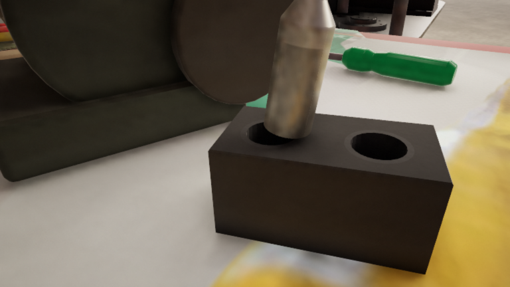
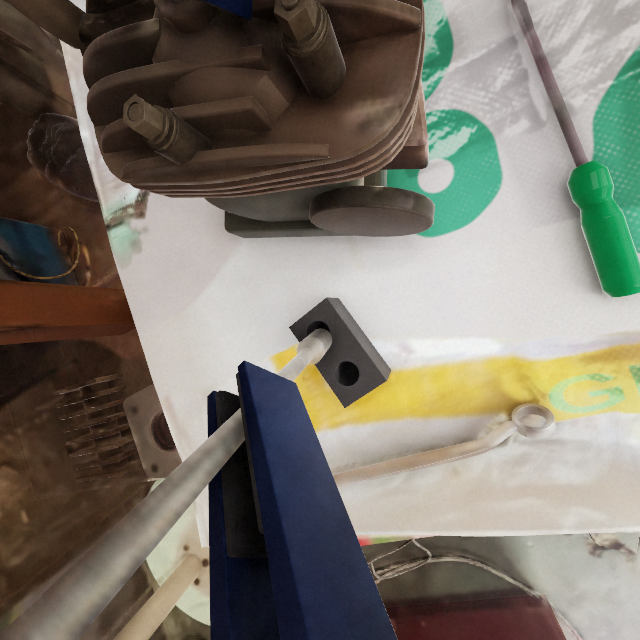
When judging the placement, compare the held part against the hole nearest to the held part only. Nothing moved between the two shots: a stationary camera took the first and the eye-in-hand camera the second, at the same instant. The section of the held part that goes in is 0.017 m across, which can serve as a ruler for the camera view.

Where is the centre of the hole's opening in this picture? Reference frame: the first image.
(271,132)
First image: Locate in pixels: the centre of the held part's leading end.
(286,127)
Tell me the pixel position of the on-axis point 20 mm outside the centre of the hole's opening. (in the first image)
(271,79)
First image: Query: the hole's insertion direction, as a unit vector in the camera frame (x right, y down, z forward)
[0.02, 0.87, 0.49]
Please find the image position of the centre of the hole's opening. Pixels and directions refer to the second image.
(318,333)
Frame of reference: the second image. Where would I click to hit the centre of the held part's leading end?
(321,339)
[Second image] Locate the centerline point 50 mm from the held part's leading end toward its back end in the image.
(303,358)
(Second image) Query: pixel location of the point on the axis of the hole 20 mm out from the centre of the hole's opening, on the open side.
(308,335)
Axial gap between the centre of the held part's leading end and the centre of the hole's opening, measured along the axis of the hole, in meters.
0.0029 m
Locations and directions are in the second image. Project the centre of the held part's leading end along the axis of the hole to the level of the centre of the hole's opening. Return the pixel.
(322,339)
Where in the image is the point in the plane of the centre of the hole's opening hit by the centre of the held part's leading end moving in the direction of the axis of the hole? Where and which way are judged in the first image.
(286,134)
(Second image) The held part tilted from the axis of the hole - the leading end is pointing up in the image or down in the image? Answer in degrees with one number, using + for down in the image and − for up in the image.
-8
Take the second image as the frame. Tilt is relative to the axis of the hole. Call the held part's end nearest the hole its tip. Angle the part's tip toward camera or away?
toward
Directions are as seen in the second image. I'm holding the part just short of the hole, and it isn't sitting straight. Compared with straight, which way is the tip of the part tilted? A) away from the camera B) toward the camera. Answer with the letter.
A
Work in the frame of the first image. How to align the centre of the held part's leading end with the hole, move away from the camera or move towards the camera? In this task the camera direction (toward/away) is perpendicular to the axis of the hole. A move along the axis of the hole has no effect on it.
away
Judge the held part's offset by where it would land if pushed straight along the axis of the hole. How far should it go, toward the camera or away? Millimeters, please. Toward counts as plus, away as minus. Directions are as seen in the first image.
-1.2 mm
